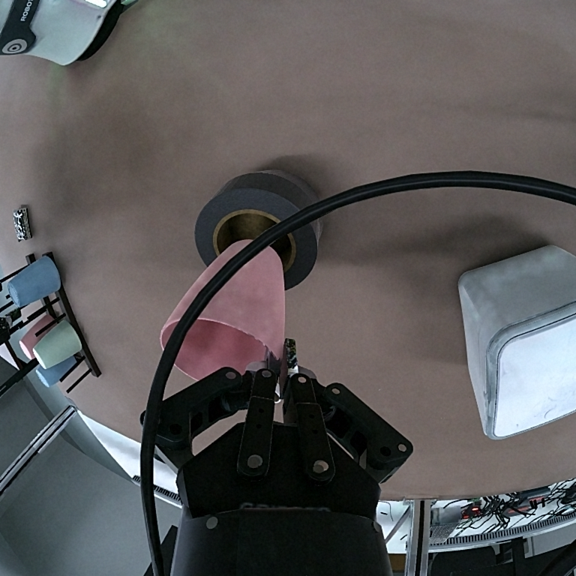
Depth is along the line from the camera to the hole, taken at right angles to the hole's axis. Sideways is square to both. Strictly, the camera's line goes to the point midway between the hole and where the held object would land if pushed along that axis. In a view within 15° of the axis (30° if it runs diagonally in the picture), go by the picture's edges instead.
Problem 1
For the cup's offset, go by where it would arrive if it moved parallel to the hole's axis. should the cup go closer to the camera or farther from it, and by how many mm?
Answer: closer to the camera, 14.1 mm
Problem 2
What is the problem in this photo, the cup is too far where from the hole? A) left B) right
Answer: B
